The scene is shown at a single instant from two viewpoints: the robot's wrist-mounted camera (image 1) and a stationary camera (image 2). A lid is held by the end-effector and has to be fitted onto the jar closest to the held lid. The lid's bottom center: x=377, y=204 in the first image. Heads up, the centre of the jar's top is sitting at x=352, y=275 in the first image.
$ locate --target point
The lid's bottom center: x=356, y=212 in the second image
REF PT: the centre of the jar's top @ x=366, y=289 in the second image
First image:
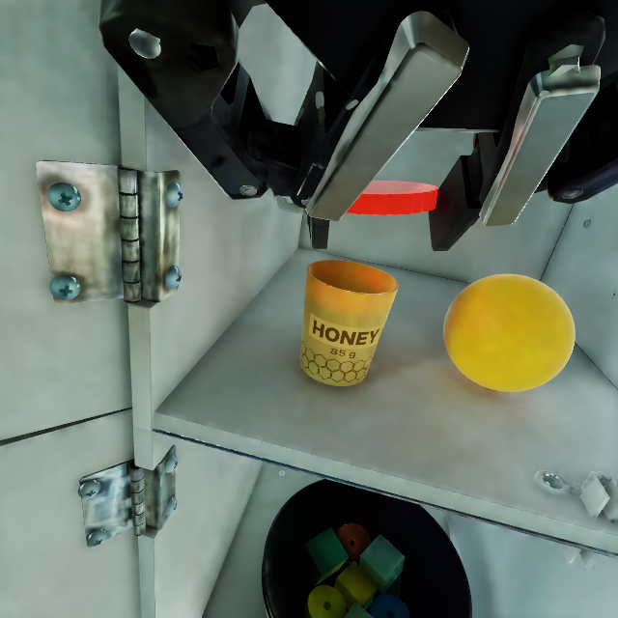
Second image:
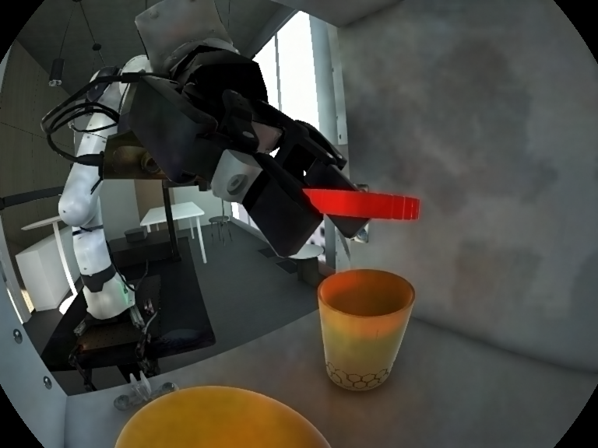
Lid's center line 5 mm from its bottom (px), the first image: x=377, y=192
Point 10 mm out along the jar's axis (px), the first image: x=356, y=255
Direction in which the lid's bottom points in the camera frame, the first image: [0.01, 0.91, 0.41]
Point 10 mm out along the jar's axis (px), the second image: x=367, y=269
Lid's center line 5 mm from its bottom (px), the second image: x=357, y=200
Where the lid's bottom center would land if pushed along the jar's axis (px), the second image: x=355, y=289
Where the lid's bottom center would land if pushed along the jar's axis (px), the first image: x=360, y=279
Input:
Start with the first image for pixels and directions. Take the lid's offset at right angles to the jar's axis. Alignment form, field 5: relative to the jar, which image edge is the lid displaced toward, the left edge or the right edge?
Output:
Right edge
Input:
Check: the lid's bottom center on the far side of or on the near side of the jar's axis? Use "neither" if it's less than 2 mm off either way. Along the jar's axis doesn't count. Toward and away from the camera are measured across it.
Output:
Near side
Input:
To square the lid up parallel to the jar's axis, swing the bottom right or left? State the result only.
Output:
Left
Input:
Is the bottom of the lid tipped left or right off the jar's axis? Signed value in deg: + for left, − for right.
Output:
-9
